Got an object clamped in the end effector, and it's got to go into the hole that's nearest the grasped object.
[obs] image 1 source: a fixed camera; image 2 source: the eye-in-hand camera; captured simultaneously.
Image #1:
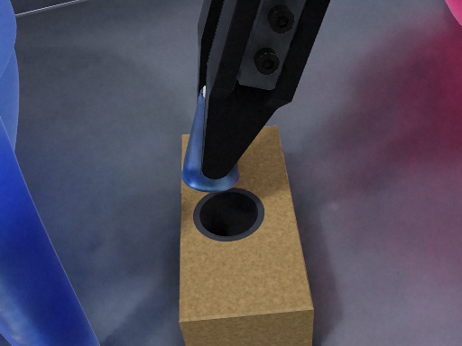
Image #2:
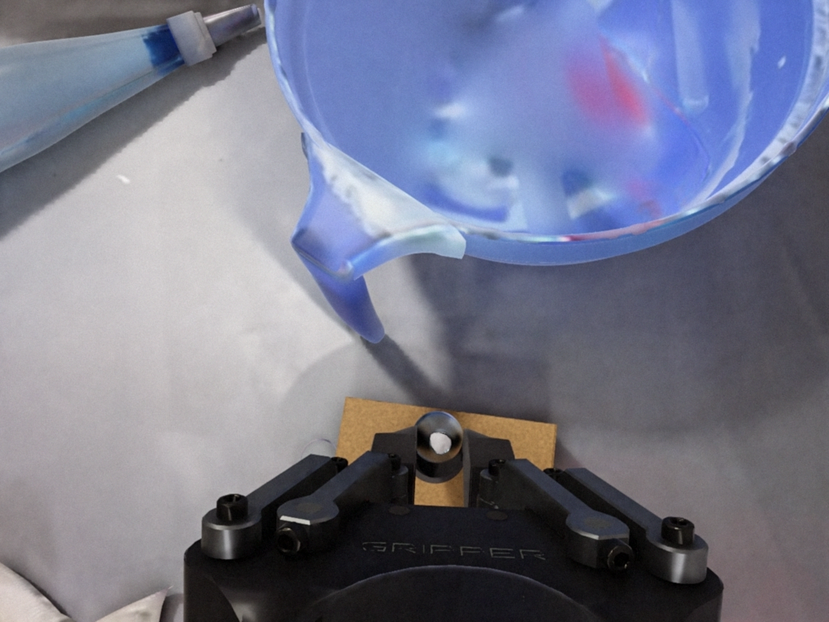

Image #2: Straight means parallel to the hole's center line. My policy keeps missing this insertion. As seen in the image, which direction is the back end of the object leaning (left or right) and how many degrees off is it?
Right, 7 degrees
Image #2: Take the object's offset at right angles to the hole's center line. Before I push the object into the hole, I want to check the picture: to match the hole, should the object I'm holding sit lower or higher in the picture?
lower
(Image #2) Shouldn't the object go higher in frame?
No
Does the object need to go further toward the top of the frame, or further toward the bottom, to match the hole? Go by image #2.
Further toward the bottom
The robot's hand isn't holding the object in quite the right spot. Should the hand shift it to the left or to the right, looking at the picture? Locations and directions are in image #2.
It should shift it to the left.
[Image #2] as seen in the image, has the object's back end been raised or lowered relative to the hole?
it's been lowered.
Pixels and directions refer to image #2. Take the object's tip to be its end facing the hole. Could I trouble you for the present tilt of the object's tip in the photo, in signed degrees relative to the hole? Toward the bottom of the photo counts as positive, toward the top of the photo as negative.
-9°
